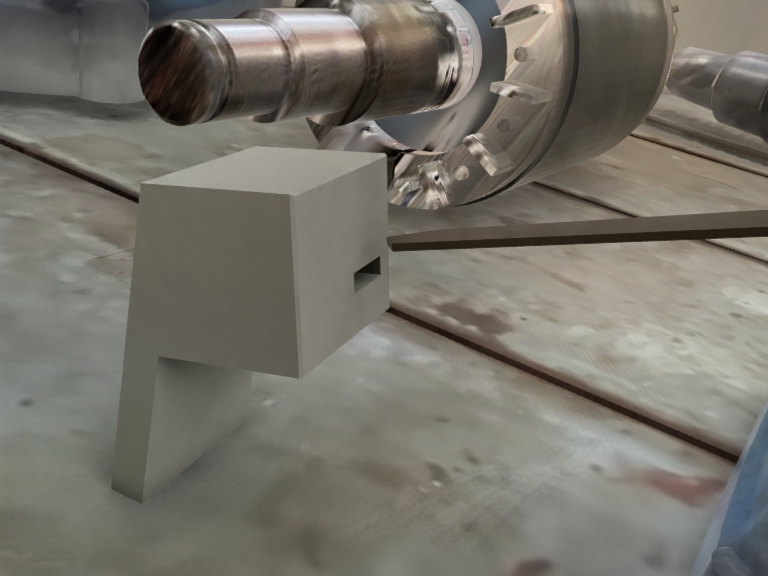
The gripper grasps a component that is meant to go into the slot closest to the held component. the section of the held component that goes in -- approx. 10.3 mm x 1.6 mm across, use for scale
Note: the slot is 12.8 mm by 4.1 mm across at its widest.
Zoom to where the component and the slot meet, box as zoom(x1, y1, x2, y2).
zoom(280, 140, 580, 440)
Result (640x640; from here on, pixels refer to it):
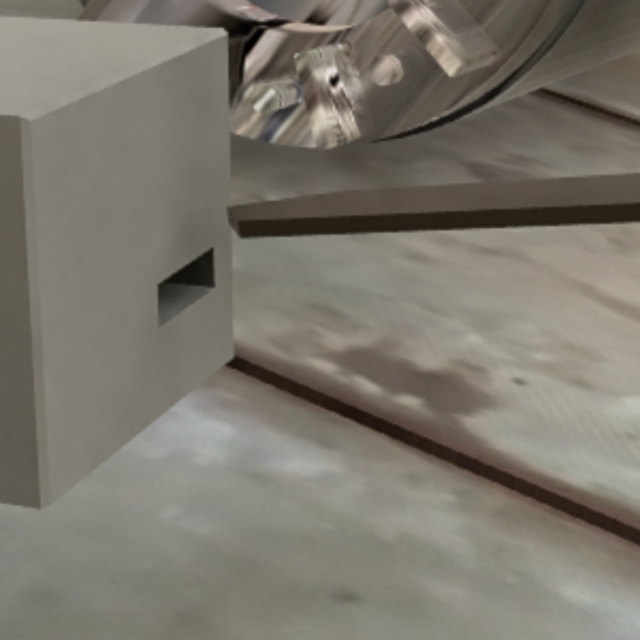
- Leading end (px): x=223, y=217
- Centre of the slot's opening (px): x=186, y=286
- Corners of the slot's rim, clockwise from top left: x=157, y=284, x=213, y=246, x=214, y=287, x=158, y=328
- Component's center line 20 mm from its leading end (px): x=431, y=206
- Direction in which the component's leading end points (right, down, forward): [-0.89, 0.02, 0.45]
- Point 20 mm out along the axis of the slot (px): x=392, y=308
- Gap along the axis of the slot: 0.4 cm
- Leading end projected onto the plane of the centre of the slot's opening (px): x=181, y=213
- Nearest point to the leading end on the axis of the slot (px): x=228, y=290
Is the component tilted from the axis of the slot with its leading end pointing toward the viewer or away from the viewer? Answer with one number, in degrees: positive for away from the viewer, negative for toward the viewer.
5
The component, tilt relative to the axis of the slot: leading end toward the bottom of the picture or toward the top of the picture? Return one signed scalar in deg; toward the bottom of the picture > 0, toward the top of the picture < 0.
7
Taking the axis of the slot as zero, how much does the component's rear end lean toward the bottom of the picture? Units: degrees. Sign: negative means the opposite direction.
-7
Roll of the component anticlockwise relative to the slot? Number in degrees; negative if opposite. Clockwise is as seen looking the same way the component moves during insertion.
-1
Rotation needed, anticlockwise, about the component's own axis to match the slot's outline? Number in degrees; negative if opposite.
1
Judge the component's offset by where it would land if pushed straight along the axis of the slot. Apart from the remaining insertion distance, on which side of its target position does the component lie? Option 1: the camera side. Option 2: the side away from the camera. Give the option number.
1
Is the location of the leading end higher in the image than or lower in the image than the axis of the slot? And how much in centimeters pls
0.7 cm higher
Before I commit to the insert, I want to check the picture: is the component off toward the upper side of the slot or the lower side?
It's off toward the upper side in the picture.
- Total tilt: 9°
